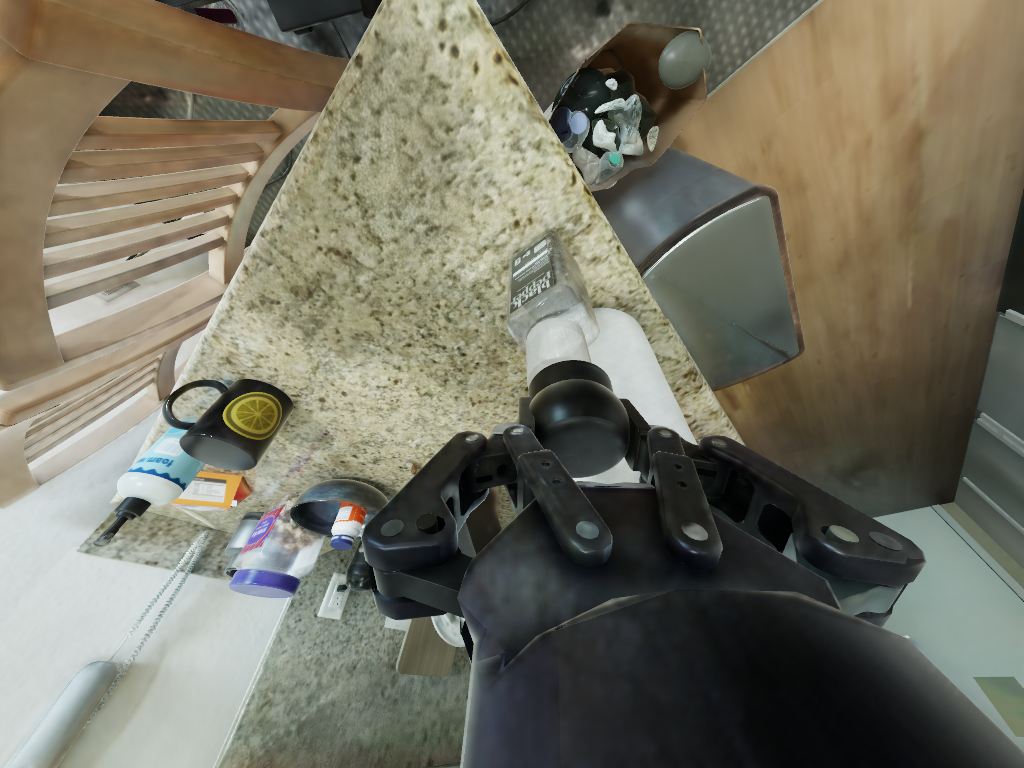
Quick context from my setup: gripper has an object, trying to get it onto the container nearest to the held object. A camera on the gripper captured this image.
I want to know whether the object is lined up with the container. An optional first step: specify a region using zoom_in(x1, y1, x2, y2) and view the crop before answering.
zoom_in(460, 290, 650, 480)
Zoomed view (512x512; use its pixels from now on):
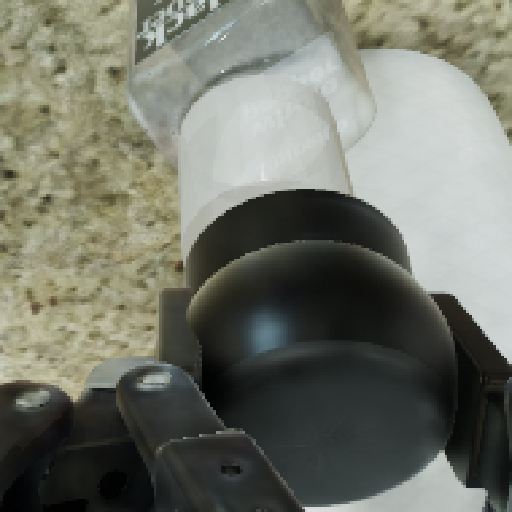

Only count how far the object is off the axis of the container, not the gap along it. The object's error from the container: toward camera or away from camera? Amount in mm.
Toward camera, 4.6 mm.

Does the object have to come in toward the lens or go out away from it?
out

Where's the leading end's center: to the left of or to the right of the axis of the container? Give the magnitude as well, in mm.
Right, 4.1 mm

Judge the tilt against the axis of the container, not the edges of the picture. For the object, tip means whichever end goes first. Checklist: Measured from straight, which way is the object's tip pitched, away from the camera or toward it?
The tip is pitched 4° away from the camera.

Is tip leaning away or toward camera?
away

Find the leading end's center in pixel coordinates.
(294, 277)

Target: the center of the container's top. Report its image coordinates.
(271, 249)

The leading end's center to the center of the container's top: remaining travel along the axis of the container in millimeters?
14.1 mm

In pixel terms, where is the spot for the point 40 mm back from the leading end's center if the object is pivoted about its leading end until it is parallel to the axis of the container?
(319, 437)

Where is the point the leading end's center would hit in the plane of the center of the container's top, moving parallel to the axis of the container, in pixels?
(287, 232)
